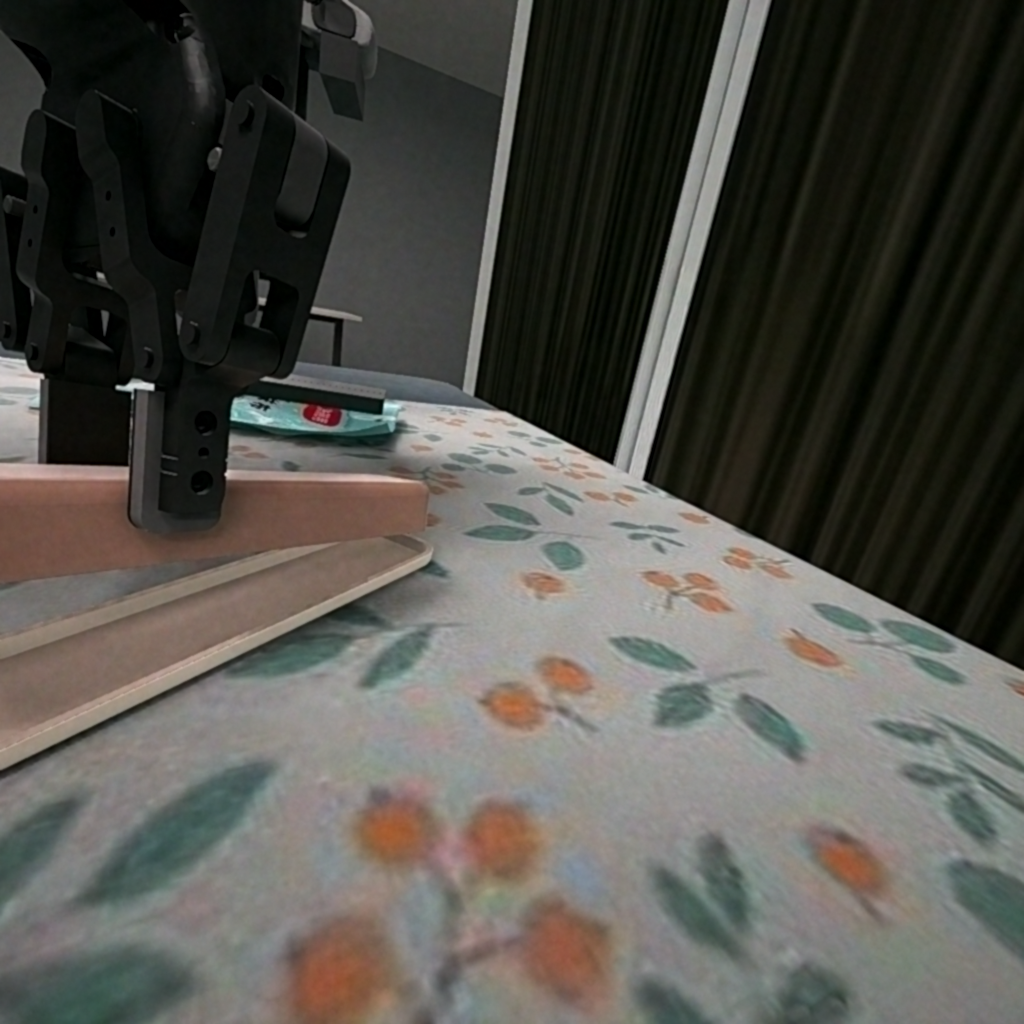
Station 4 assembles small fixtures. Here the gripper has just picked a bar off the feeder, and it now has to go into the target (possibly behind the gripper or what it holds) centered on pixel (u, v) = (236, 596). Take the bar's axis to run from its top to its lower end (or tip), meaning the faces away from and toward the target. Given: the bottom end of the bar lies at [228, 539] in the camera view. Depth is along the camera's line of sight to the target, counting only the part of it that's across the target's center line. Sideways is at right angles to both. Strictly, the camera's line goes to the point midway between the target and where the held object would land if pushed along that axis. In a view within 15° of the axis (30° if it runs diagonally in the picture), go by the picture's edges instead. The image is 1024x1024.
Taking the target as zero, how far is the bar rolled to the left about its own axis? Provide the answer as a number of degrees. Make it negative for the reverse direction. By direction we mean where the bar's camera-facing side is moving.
1
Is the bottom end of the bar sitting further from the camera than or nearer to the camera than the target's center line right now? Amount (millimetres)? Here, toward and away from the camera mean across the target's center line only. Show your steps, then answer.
Lower end at [228, 539], target at [236, 596]
Gap along the axis ≈ 22.7 mm
Pushed straight in, it lands at [228, 595]
Its miss has a component of 1.8 px further from the camera
Scale that way ≈ 1.32 px/mm
Offset = 1.8 / 1.32 = 1.4 mm
Final answer: further, 1.4 mm
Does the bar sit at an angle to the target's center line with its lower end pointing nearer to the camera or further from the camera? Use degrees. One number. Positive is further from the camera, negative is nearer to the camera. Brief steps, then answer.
If it were straight, the bar would be seen about 66° from end-on
It's seen about 79° from end-on
Its top leans 79 - 66 = 13° further from the camera, so its lower end points nearer to the camera
Final answer: -13
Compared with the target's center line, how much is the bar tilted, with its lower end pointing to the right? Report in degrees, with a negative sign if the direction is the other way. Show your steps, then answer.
Lower end at [228, 539]
20 mm back along its center line: [232, 484]
If it were straight, that would be at [229, 487]
The difference has a component of 3.0 px to the right
At about 3.21 px/mm, that's 3.0 / 3.21 = 0.9 mm
Its top leans asin(0.9 / 20) = 3° that way, so its lower end points to the left
Final answer: -3
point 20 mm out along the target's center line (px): [236, 548]
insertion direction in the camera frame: [-0.17, 0.93, 0.32]
